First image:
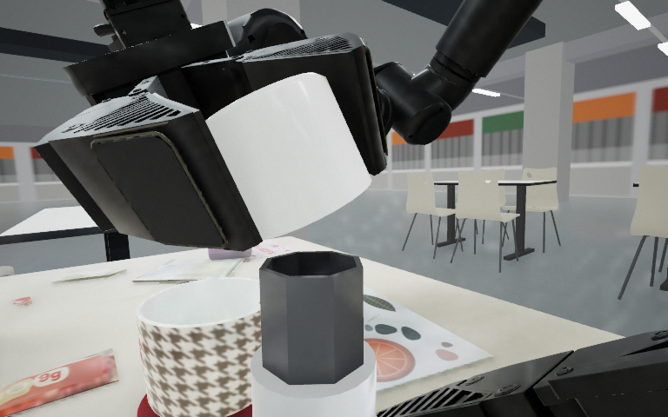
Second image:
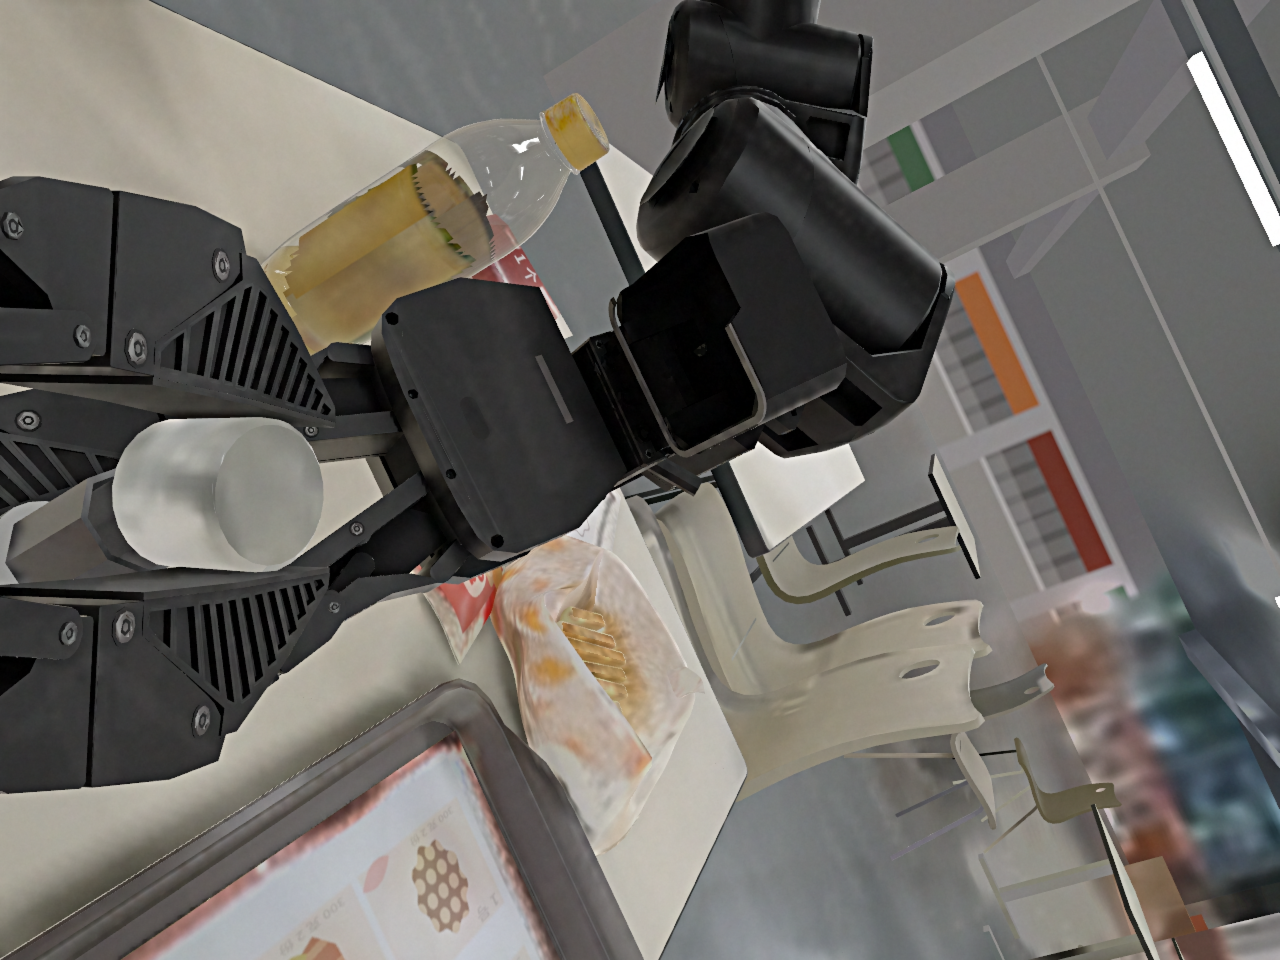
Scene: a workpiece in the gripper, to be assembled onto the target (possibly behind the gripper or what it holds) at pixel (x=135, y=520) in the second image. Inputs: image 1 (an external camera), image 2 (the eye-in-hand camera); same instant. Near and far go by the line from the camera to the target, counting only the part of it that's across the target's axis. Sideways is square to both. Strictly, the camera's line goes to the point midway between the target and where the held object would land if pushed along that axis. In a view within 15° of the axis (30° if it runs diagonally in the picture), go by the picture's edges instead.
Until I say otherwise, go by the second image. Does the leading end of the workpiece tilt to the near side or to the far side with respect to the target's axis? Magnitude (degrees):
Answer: 15° to the far side
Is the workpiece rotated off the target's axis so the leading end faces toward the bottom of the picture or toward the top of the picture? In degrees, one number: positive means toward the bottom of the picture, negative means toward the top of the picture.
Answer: -21
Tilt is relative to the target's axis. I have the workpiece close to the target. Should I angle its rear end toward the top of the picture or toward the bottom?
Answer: Top
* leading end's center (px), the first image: (312, 206)
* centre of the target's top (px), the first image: (312, 262)
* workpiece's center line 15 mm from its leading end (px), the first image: (282, 147)
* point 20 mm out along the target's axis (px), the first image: (310, 178)
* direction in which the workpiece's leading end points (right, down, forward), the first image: [0.43, 0.88, 0.22]
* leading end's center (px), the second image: (179, 492)
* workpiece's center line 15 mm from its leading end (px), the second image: (232, 494)
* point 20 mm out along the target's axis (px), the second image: (203, 480)
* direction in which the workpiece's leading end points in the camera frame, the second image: [-0.90, -0.01, 0.43]
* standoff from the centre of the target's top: 13 mm
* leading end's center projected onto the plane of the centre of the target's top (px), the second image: (134, 519)
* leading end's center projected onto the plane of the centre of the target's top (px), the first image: (313, 262)
